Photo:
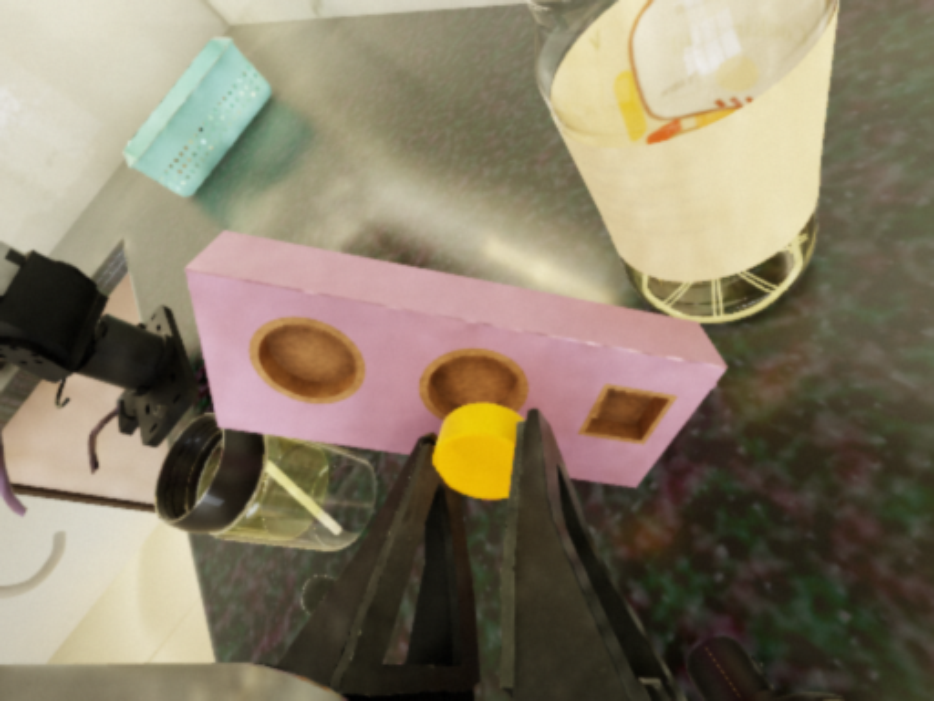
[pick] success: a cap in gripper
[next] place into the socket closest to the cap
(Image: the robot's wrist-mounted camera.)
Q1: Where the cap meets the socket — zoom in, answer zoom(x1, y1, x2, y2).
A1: zoom(380, 320, 580, 520)
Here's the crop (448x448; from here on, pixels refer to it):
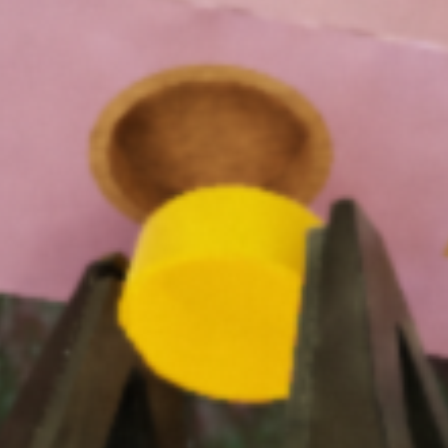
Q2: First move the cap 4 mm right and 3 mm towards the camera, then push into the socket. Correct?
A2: Not yet. That move goes the wrong way. Tilt the cap's tail end 8.0 degrees right and 2.1 degrees away from the camera, pivoting on its leading end. Move the cap 4 mm left and 3 mm towards the camera. Then slide it straight in.
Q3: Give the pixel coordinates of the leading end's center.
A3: [241, 258]
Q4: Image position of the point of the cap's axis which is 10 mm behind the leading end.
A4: [232, 315]
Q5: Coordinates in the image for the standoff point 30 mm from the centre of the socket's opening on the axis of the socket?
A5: [208, 325]
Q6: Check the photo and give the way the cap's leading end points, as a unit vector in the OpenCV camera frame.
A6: [0.16, -0.59, 0.79]
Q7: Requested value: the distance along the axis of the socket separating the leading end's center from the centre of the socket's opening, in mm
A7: 17 mm
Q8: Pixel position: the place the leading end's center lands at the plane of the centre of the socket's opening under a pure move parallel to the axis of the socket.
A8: [239, 172]
